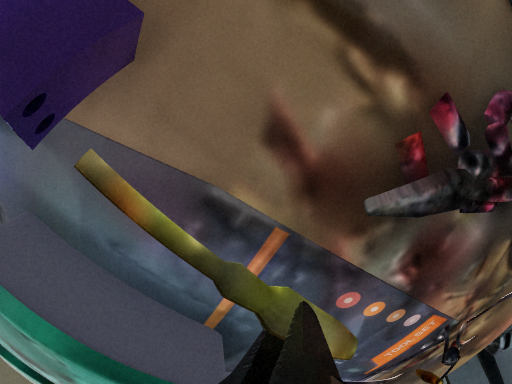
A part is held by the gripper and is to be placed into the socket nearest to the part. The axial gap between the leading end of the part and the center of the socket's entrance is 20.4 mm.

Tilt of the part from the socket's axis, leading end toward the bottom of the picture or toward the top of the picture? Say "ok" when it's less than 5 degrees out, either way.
ok
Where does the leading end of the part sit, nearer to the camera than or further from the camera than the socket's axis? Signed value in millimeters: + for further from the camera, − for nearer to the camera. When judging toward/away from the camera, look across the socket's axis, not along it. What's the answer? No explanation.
2.0
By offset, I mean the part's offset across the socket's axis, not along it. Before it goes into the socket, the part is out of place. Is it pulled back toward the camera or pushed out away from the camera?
Pushed out
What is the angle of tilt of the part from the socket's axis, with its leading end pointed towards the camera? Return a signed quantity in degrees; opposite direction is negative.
1
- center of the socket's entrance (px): (34, 105)
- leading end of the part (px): (81, 156)
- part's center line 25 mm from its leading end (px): (153, 222)
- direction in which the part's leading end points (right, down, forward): [-0.69, -0.65, -0.31]
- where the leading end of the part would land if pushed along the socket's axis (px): (37, 108)
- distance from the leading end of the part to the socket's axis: 2.0 mm
